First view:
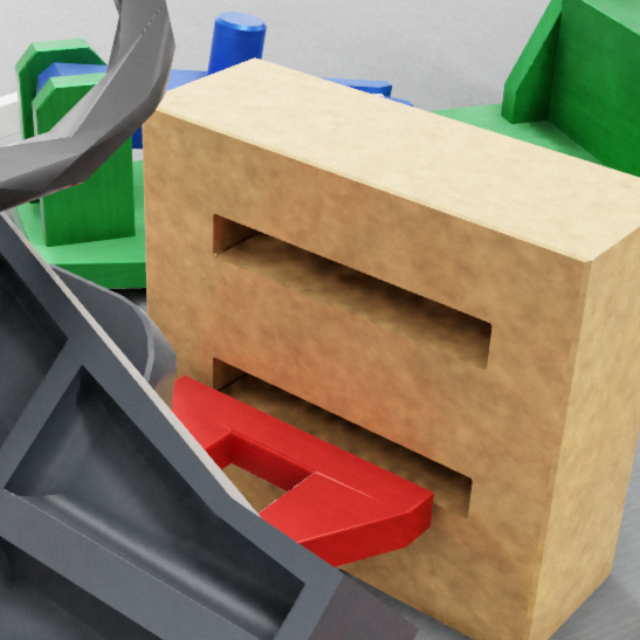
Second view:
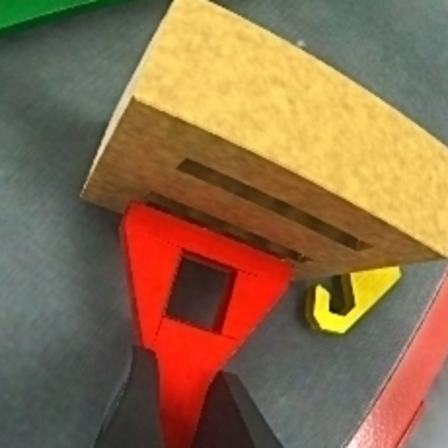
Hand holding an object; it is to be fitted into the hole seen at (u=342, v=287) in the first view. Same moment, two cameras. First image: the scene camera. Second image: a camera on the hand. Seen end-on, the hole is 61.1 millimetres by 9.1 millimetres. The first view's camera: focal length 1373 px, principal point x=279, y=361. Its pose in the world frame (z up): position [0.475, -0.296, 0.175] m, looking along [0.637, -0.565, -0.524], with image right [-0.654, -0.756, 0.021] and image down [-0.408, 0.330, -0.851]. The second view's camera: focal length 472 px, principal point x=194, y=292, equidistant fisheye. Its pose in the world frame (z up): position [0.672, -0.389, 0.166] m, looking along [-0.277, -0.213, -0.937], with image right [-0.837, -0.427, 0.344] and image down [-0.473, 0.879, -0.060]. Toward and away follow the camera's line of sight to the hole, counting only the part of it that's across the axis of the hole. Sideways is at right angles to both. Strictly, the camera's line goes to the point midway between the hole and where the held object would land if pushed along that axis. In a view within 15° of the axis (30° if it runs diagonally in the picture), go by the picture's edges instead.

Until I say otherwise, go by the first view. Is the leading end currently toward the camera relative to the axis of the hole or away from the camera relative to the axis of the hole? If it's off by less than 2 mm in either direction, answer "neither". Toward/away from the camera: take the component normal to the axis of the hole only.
Away
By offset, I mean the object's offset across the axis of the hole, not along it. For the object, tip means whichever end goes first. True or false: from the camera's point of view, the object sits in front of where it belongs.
False
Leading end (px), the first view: x=301, y=446
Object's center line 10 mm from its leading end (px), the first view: x=268, y=469
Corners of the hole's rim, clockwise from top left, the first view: x=213, y=212, x=492, y=323, x=486, y=370, x=213, y=256
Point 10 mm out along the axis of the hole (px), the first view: x=306, y=308
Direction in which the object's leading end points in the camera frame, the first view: [0.63, -0.39, 0.67]
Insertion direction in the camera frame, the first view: [0.63, -0.39, 0.66]
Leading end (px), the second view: x=213, y=235
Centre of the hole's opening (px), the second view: x=282, y=209
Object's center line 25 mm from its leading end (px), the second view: x=192, y=307
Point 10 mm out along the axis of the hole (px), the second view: x=274, y=243
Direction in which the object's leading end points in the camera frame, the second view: [0.27, -0.95, 0.16]
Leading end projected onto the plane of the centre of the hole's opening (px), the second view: x=216, y=226
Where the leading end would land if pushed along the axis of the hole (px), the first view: x=312, y=438
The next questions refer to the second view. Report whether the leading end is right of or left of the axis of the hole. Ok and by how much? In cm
1.8 cm left
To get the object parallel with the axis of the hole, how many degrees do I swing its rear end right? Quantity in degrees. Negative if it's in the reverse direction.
0
